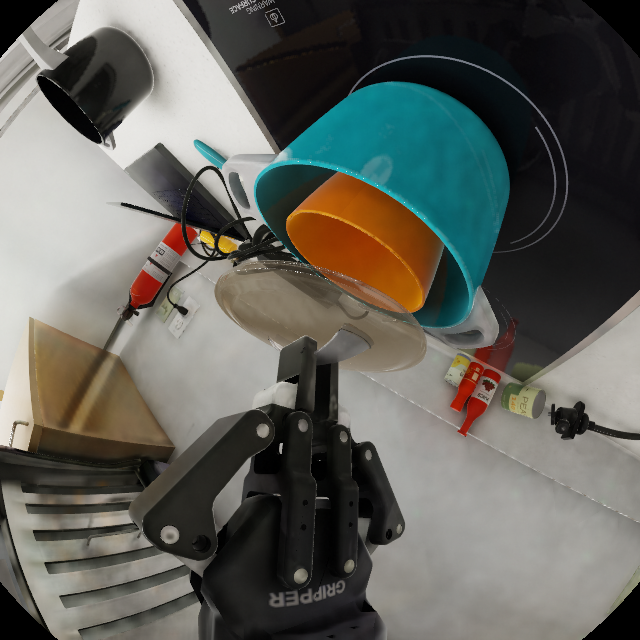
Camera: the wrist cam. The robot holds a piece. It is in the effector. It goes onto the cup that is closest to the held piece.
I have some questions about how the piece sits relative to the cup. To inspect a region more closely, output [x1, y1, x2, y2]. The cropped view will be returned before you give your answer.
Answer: [180, 170, 510, 500]
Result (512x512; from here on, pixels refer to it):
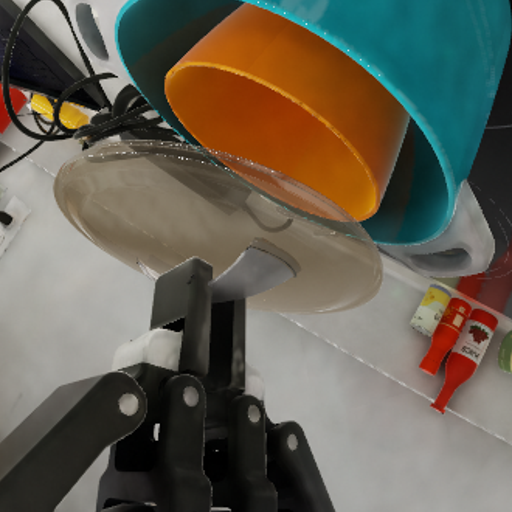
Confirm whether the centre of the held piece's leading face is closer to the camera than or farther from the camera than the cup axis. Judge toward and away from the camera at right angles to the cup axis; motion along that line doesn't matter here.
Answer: farther
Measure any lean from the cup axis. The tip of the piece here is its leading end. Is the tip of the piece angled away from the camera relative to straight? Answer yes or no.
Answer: yes
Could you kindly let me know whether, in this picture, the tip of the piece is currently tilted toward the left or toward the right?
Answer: The tip is tilted toward the left.
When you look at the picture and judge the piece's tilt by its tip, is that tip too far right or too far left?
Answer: The tip is too far left.
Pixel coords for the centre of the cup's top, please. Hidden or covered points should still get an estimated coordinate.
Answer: (265, 151)
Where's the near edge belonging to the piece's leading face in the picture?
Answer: (252, 159)
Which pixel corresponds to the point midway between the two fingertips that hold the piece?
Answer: (200, 280)
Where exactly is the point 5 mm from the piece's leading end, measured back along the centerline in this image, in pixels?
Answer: (210, 255)
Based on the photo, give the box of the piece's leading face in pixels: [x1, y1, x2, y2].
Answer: [62, 139, 380, 302]
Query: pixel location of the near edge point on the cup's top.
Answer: (297, 101)
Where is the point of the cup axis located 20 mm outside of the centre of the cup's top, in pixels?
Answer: (231, 203)
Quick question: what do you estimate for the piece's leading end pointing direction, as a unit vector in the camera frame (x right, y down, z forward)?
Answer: [0.28, -0.88, 0.39]
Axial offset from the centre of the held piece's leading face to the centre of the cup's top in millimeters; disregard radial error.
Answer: 30 mm
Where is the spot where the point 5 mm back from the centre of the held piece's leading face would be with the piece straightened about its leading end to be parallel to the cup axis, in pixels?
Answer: (206, 254)
